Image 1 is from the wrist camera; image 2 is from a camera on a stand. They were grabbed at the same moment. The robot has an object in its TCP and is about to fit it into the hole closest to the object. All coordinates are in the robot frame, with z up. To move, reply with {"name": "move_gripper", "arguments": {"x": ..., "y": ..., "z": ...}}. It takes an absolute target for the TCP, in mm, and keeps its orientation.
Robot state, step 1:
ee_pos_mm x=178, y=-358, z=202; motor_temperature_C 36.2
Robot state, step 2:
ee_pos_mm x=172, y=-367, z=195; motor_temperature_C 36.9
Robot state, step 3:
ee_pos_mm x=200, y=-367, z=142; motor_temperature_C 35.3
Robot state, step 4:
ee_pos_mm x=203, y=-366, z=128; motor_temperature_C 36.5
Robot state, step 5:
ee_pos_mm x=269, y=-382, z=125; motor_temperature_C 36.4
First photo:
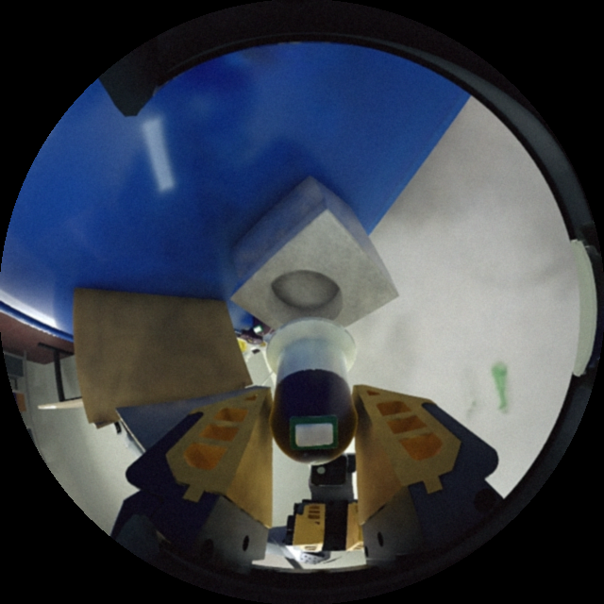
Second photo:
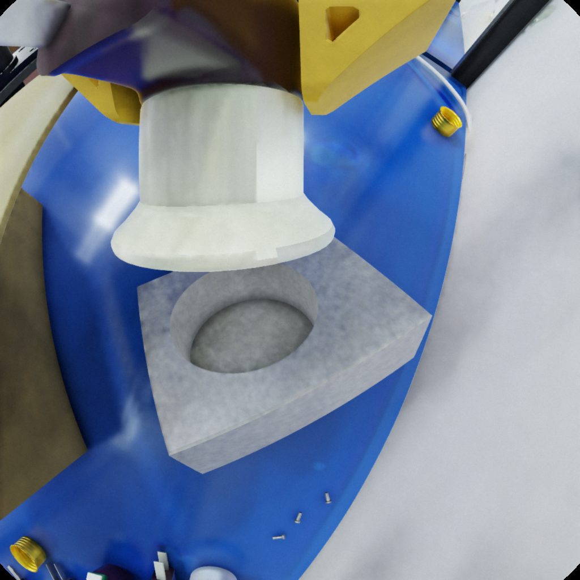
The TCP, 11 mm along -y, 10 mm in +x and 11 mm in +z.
{"name": "move_gripper", "arguments": {"x": 279, "y": -393, "z": 136}}

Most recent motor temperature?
36.4 C

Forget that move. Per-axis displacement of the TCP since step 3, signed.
x=69, y=-15, z=-17
